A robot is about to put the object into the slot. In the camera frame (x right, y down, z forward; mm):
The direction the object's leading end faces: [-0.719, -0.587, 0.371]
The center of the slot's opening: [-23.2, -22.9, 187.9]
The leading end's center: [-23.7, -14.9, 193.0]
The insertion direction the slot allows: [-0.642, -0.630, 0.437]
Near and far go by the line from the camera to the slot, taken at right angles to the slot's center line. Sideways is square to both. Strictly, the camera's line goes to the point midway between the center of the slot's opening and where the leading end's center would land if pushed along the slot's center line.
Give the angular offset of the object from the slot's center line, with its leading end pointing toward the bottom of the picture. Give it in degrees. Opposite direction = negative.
5
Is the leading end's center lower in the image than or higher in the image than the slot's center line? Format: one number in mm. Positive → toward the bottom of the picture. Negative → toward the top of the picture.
5.9
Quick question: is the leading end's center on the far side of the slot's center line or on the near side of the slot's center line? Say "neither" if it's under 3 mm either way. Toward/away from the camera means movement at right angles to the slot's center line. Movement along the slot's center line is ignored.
Far side
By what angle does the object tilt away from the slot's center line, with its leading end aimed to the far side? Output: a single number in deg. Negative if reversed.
-4
